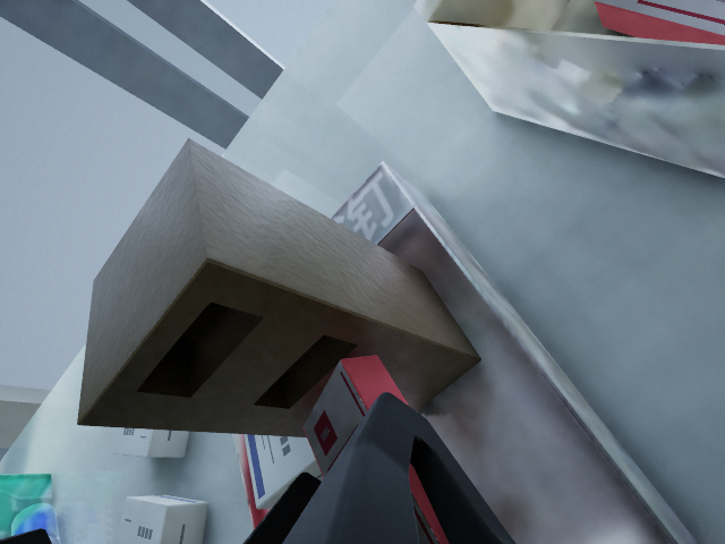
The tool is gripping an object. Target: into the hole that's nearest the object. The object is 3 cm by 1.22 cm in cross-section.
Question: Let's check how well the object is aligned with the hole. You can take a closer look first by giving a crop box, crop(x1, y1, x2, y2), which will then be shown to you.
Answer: crop(180, 250, 440, 510)
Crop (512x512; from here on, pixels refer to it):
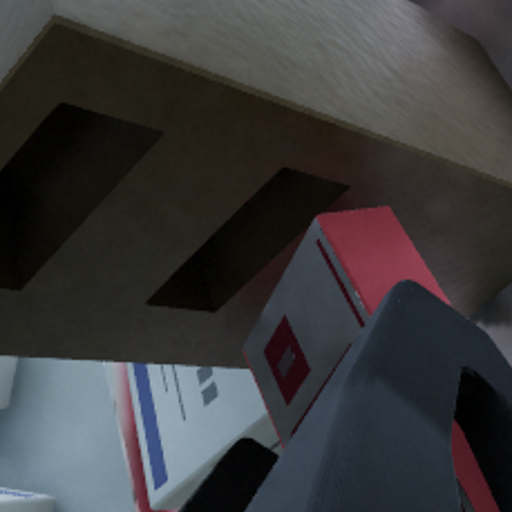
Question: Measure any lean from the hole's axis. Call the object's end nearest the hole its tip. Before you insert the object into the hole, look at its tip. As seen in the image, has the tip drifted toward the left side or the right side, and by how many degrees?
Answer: The left side, 6 degrees
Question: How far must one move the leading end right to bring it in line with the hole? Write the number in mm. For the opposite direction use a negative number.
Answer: -7.2
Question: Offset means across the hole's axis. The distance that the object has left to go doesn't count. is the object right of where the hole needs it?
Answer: yes
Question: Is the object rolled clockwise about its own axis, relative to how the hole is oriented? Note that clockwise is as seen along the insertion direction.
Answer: no
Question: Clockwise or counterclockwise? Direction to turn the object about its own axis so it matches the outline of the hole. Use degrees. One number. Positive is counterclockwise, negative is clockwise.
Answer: -18
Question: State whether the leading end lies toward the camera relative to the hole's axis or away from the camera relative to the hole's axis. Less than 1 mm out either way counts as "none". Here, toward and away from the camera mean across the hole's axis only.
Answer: away
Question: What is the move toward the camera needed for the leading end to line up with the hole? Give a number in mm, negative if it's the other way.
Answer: 7.9
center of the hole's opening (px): [246, 245]
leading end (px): [312, 279]
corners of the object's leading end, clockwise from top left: [316, 213], [388, 204], [308, 334], [240, 349]
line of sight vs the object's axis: 63°
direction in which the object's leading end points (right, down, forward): [-0.45, -0.63, 0.63]
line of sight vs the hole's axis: 59°
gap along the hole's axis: 4.2 mm
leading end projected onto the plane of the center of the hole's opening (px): [303, 254]
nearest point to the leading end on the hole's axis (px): [254, 272]
